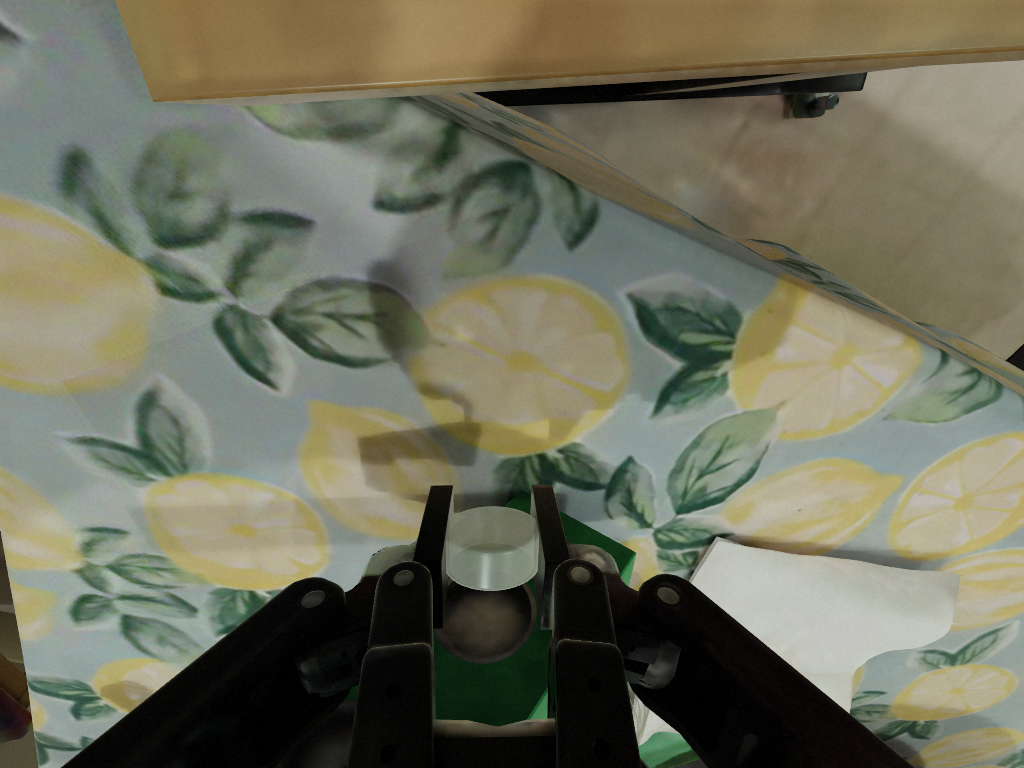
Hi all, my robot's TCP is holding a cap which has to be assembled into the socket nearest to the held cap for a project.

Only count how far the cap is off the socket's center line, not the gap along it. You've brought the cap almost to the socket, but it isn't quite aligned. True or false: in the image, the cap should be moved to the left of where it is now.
True
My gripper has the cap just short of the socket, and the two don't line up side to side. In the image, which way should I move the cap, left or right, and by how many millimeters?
Left, 2.5 mm
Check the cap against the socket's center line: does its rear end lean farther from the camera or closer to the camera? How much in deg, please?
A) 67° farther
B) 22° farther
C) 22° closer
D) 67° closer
B
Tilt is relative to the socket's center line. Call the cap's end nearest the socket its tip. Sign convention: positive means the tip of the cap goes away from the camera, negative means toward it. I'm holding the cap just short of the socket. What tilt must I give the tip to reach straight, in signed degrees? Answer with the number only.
22
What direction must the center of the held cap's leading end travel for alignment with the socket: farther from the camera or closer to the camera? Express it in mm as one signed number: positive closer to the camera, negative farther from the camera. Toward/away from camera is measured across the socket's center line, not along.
-4.1
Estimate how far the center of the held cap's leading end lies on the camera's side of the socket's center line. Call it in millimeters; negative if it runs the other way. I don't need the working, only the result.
4.1
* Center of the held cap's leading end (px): (492, 564)
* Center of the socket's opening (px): (484, 609)
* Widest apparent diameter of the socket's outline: 95 px
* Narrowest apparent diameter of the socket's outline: 88 px
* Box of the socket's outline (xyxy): [436, 568, 531, 657]
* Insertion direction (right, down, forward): [-0.02, 0.86, 0.50]
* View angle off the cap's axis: 60°
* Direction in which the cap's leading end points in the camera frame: [-0.01, 0.99, 0.14]
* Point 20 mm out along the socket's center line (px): (483, 569)
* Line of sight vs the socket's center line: 33°
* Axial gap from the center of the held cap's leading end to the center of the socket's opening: 27.6 mm
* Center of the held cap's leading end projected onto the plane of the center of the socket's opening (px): (492, 620)
